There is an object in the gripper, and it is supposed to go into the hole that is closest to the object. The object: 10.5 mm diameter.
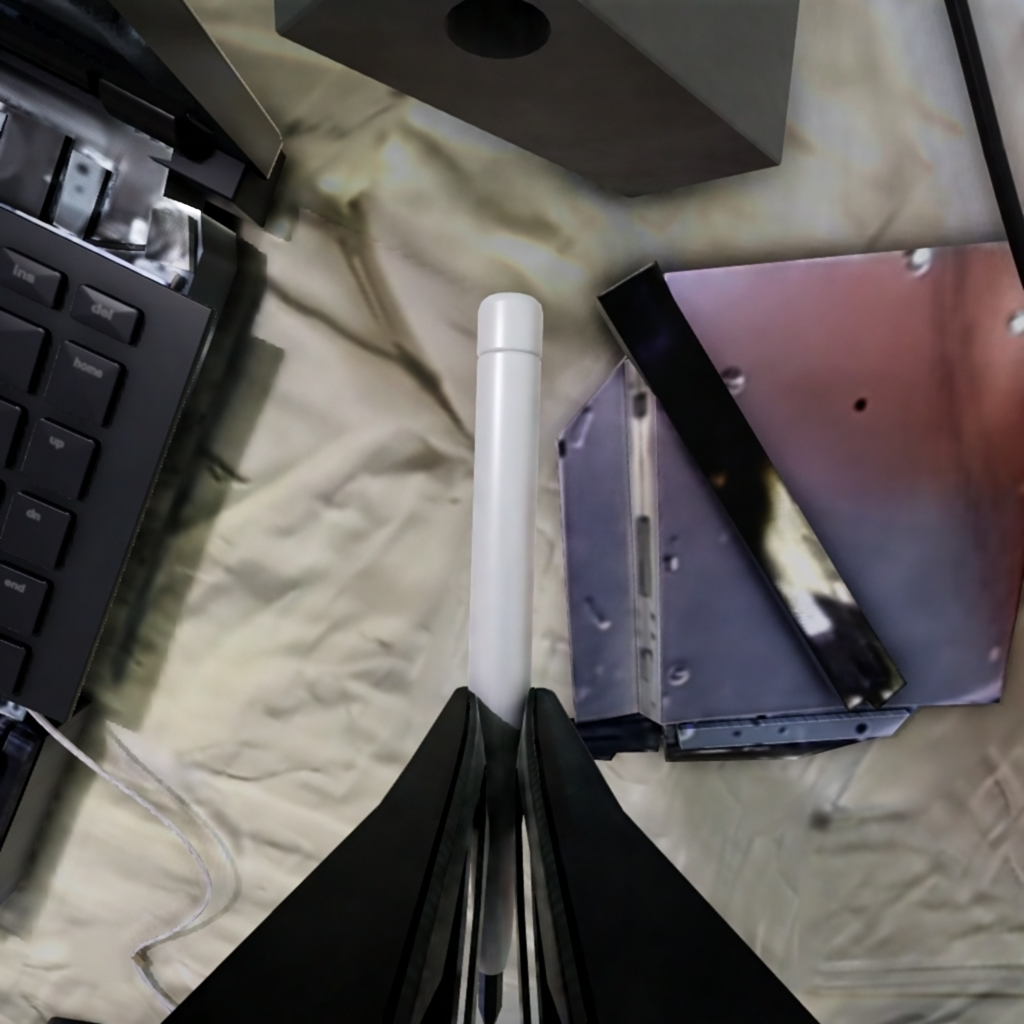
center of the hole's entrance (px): (497, 29)
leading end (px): (511, 300)
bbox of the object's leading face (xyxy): [479, 288, 542, 311]
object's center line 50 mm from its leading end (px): (501, 605)
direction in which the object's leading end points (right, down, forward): [0.03, -1.00, 0.00]
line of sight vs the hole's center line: 62.8 degrees
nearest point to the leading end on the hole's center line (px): (492, 292)
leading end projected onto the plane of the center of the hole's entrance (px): (517, 61)
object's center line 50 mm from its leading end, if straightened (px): (503, 590)
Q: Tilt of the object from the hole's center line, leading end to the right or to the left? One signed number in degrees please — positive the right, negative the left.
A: +0.3
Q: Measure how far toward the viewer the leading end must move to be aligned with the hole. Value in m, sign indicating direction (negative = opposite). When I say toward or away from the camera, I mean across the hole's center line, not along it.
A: +0.0079
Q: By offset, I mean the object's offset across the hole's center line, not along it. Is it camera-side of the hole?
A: No.
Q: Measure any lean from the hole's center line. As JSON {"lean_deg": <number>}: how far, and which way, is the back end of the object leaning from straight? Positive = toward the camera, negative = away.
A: {"lean_deg": 11.9}
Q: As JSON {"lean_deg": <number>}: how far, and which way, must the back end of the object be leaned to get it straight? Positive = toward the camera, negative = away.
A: {"lean_deg": -11.9}
